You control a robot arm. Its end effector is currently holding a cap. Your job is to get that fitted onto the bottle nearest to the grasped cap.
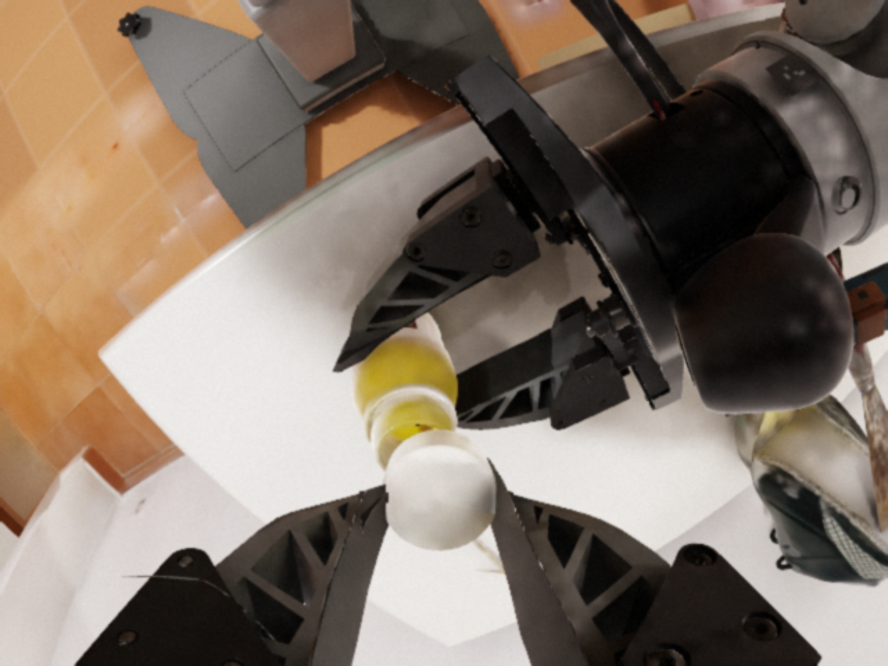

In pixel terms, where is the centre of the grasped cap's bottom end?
[438, 479]
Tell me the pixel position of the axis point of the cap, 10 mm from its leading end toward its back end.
[439, 492]
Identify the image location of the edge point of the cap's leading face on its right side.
[490, 469]
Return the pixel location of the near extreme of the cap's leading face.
[430, 429]
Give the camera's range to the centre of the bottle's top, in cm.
13.4 cm
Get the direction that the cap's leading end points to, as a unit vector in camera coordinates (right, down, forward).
[-0.03, -0.01, 1.00]
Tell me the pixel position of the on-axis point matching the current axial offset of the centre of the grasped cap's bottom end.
[422, 480]
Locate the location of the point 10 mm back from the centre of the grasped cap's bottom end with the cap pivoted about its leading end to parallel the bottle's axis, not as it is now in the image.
[444, 504]
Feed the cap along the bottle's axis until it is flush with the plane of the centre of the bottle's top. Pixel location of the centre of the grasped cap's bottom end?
[432, 453]
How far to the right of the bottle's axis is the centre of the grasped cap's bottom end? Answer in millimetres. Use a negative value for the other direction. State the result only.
4.7
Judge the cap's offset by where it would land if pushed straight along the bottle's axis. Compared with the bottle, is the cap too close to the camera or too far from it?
Too far
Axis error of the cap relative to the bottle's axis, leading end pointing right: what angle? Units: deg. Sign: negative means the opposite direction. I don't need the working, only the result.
4
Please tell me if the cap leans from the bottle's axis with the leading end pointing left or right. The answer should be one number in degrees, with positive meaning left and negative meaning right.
-4
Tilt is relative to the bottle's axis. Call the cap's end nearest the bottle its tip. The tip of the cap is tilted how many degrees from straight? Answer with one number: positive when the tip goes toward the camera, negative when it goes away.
-26°
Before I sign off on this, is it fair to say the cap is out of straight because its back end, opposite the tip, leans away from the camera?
No
